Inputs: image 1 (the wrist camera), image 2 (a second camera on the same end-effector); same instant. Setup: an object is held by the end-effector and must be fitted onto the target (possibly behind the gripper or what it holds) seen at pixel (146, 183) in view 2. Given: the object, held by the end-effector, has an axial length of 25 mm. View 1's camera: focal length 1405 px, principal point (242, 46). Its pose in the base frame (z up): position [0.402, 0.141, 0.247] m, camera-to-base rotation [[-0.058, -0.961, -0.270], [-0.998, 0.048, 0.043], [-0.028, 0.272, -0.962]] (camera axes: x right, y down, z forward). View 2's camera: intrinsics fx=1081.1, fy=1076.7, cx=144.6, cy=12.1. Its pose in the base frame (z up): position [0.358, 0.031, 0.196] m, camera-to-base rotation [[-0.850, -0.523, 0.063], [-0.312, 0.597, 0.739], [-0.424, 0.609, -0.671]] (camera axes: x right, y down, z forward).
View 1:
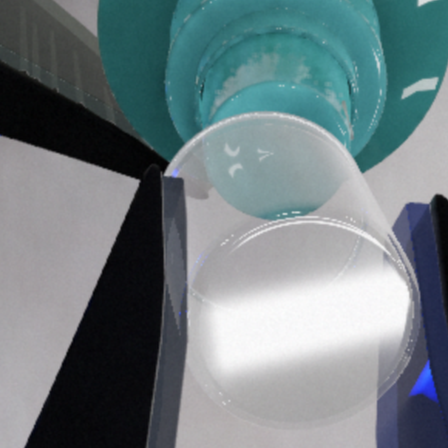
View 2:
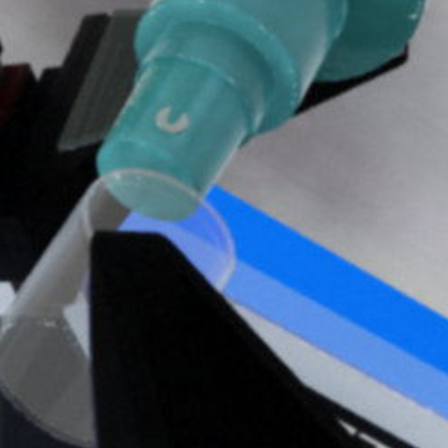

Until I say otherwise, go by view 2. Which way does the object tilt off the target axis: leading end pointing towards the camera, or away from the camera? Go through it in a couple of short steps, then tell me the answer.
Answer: Leading end at (157, 234)
20 mm back along its center line: (84, 352)
If it were straight, that would be at (83, 368)
The difference has a component of 11.9 px towards the camera
At about 4.03 px/mm, that's 11.9 / 4.03 = 3.0 mm
Its tail end leans asin(3.0 / 20) = 9° that way, so its leading end points away from the camera
Final answer: away
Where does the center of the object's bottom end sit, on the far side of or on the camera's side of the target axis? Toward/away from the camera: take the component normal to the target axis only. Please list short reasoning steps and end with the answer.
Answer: View 2: leading end at (157, 234), target at (146, 183)
View 1: leading end at (261, 215), target at (276, 154)
Let g be the gap along the axis, d the offset away from view 2's camera, and s the offset to the right in view 2
s ≈ 4.4 mm
In view 2 it looks 4.6 mm out along the axis: 0.82 g + 0.57 d - 0.01 s = 4.6
In view 1 it looks -1.4 mm across the axis (right is positive): -0.99 d + 0.11 s = -1.4
Solving: g = 4.3 mm, d = 1.9 mm
Final answer: far side
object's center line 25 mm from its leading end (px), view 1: (302, 321)
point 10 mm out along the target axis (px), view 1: (276, 192)
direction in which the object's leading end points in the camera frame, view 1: [-0.11, -0.22, 0.97]
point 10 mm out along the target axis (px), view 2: (110, 243)
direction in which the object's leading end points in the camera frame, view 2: [0.41, -0.49, 0.77]
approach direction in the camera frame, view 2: [0.42, -0.61, 0.67]
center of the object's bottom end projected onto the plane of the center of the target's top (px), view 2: (172, 208)
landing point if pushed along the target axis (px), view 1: (262, 197)
